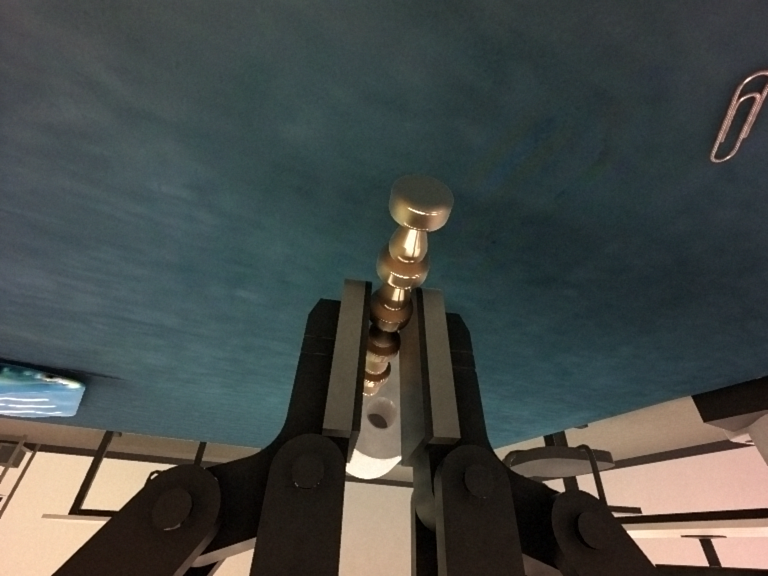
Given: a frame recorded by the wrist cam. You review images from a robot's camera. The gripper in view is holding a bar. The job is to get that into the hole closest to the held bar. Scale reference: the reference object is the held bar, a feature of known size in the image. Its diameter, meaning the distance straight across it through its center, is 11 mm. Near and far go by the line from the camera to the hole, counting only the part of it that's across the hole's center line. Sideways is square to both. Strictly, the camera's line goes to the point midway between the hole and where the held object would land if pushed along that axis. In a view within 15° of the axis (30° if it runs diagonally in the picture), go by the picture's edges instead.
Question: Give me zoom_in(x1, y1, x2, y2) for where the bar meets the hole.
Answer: zoom_in(270, 300, 410, 440)
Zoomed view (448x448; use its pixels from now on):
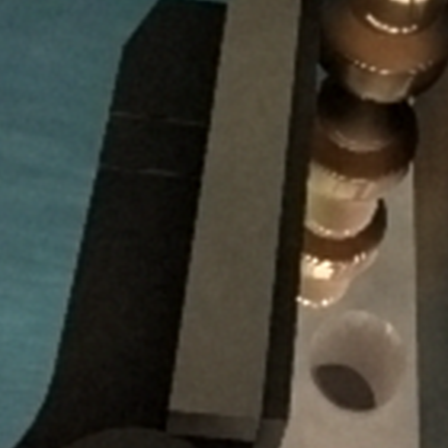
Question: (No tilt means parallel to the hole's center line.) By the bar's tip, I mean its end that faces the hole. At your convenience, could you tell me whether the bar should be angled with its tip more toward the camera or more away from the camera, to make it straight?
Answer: Away
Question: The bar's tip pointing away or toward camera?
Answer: toward
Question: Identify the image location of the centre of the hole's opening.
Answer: (357, 360)
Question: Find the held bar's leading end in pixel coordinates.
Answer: (312, 281)
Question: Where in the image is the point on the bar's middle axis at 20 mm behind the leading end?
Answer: (338, 190)
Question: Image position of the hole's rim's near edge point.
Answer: (338, 407)
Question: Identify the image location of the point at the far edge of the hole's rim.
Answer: (376, 315)
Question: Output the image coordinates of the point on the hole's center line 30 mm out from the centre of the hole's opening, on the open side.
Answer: (403, 271)
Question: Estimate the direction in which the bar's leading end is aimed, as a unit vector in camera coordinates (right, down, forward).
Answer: [-0.16, 0.63, 0.76]
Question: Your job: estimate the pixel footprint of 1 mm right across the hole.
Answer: 8.3
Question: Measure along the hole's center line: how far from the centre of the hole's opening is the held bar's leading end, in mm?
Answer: 22 mm
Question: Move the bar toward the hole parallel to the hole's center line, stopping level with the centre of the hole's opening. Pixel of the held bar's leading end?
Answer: (289, 345)
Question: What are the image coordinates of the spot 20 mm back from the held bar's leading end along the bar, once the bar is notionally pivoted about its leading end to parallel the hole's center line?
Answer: (338, 204)
